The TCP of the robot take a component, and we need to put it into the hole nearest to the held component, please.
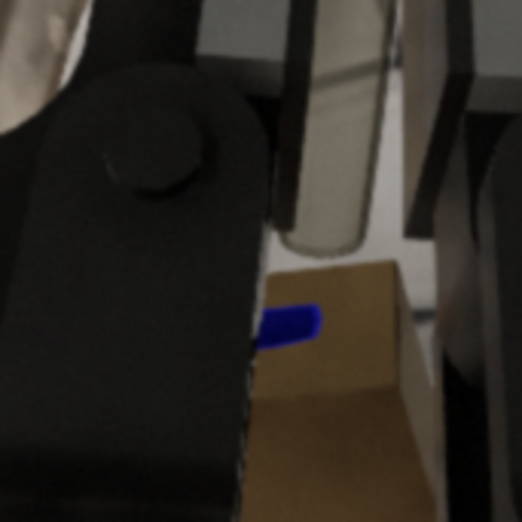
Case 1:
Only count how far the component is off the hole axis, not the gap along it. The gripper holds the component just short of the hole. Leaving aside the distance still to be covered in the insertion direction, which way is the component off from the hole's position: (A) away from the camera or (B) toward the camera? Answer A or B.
A
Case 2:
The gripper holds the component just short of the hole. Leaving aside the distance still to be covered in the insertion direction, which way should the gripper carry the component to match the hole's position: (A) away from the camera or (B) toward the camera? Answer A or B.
B
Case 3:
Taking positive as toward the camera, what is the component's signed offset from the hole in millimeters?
-6 mm
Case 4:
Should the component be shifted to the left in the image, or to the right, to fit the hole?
It should be shifted to the left.
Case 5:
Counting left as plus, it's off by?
-10 mm
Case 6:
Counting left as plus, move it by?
10 mm
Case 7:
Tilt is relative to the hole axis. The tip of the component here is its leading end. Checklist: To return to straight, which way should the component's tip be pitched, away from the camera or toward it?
The tip should be pitched 7.6° toward the camera.
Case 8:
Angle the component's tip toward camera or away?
toward
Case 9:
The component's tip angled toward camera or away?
away
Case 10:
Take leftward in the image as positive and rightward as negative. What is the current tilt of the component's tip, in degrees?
13.0°
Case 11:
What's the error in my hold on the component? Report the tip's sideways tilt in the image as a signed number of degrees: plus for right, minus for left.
-13.0°
